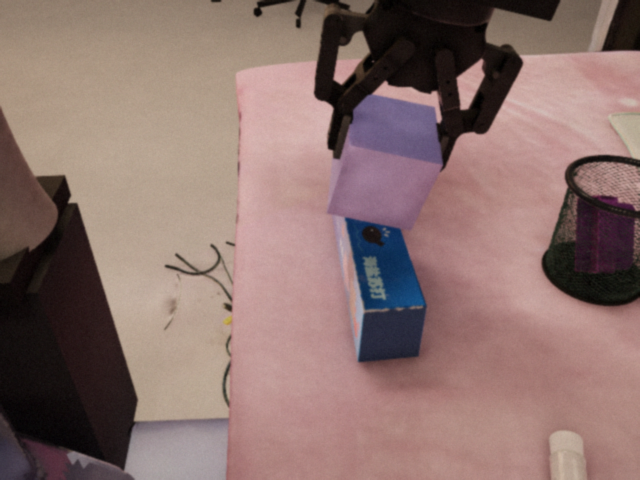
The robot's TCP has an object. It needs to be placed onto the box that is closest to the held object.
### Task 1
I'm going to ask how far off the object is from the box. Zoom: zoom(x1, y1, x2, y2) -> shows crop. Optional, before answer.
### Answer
zoom(150, 10, 540, 400)
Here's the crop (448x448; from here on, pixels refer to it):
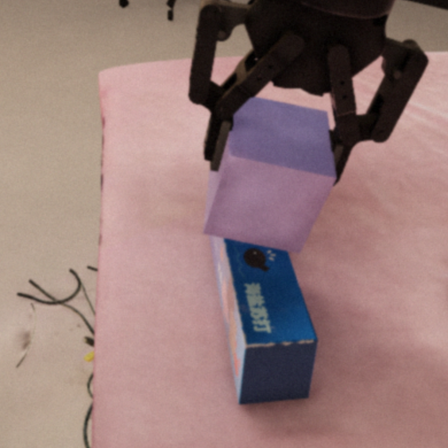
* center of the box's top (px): (254, 242)
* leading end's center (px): (252, 209)
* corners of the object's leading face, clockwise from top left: (209, 168), (297, 187), (299, 254), (202, 234)
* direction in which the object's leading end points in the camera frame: [-0.20, 0.65, 0.74]
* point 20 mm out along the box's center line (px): (256, 219)
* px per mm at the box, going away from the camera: 0.8
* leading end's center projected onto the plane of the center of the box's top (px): (251, 232)
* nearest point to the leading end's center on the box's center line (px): (256, 219)
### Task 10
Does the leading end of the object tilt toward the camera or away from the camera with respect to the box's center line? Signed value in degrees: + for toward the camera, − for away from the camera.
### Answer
-10
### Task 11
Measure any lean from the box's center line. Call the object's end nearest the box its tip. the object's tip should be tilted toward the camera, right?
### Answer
yes
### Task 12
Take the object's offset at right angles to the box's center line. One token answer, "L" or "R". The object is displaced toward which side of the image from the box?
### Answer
L
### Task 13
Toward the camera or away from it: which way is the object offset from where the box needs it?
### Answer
Away
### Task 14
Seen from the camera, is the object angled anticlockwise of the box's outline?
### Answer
No
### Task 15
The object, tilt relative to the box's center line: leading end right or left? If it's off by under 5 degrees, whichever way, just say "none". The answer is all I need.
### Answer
left
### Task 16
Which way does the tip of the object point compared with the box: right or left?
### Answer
Left
